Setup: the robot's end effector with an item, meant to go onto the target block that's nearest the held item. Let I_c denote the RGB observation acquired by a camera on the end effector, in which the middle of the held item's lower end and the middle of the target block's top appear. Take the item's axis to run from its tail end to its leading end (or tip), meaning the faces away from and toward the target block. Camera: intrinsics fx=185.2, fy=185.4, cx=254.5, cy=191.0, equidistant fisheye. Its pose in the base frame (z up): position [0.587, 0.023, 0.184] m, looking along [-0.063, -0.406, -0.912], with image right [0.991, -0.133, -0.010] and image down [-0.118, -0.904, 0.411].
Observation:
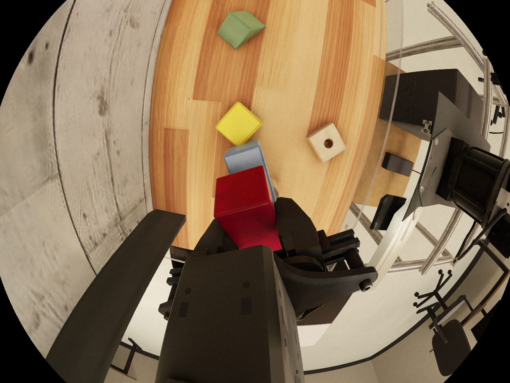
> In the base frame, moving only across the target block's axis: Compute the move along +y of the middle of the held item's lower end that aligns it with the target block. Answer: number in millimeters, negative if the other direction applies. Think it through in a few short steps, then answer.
Move right ≈ -0.5 mm, along [0.98, -0.18, 0.00]
Move to the far side ≈ -5.0 mm, along [-0.18, -0.98, 0.00]
y: -0.5 × -0.18 + -5.0 × -0.98 = 5.0 mm
Answer: 5.0
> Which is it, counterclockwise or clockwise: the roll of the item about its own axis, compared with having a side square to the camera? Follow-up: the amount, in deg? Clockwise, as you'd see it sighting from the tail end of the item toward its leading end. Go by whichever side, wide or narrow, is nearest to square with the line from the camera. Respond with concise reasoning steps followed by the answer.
Across its leading end, its midline runs from (233, 207) to (273, 196)
Square to the camera, that would run from (232, 204) to (273, 199)
So it's rolled about 12° counterclockwise
Answer: 12 deg counterclockwise
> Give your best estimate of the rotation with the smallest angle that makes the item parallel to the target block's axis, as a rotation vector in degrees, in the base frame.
[-23, -3, 0]
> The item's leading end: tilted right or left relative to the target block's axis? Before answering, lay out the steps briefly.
Leading end at (253, 202)
20 mm back along its center line: (256, 226)
If it were straight, that would be at (252, 217)
The difference has a component of 4.0 px right
At about 1.63 px/mm, that's 4.0 / 1.63 = 2.5 mm
Its tail end leans asin(2.5 / 20) = 7° that way, so its leading end points left
Answer: Left
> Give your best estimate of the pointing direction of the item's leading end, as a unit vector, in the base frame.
[-0.05, 0.38, -0.92]
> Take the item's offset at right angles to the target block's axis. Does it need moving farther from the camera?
No.
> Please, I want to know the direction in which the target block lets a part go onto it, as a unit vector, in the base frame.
[0.00, 0.00, -1.00]
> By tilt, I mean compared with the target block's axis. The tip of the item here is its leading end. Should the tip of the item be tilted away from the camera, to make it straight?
Yes
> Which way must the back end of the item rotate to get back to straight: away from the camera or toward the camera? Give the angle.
Toward the camera, 22°
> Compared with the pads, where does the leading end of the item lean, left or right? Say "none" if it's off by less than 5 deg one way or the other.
none
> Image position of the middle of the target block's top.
(253, 188)
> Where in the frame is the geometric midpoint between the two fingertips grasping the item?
(255, 217)
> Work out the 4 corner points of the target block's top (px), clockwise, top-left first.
(222, 156), (259, 144), (280, 216), (247, 224)
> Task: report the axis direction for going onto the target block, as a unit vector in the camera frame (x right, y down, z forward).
[0.01, -0.41, 0.91]
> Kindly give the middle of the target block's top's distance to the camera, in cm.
13.8 cm
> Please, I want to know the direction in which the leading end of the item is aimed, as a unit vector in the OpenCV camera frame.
[-0.10, -0.72, 0.69]
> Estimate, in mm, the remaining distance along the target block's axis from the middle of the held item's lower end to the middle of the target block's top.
12.4 mm
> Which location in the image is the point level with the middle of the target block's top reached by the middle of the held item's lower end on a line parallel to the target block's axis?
(253, 194)
